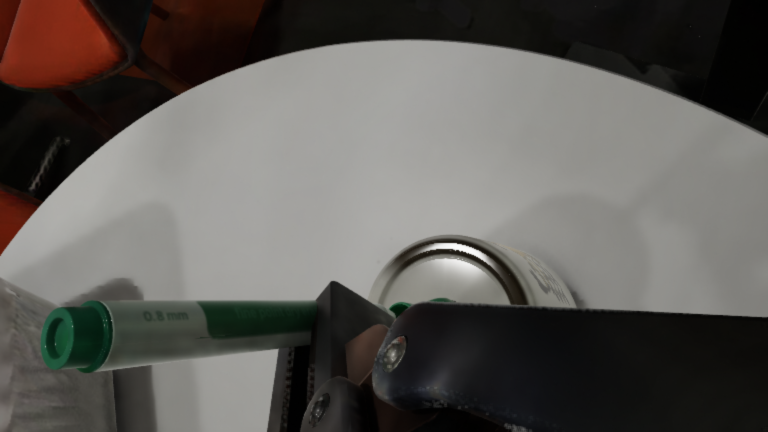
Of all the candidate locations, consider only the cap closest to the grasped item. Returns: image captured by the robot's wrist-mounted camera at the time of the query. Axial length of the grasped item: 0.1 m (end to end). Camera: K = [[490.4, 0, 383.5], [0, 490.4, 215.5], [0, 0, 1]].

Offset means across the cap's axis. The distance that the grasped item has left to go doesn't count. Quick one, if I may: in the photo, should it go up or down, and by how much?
Down, 0.8 mm
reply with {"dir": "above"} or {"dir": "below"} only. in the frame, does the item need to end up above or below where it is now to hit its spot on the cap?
{"dir": "below"}
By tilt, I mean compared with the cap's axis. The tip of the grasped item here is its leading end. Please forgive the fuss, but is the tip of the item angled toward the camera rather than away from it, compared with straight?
Yes
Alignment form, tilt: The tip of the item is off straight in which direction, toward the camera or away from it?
The tip is off straight by 5° toward the camera.
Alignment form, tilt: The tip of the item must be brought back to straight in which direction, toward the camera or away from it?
The tip must be brought back 5° away from the camera.
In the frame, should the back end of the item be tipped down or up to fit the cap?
up
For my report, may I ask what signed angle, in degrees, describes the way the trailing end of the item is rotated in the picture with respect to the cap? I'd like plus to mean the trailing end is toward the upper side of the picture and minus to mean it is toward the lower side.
-5°
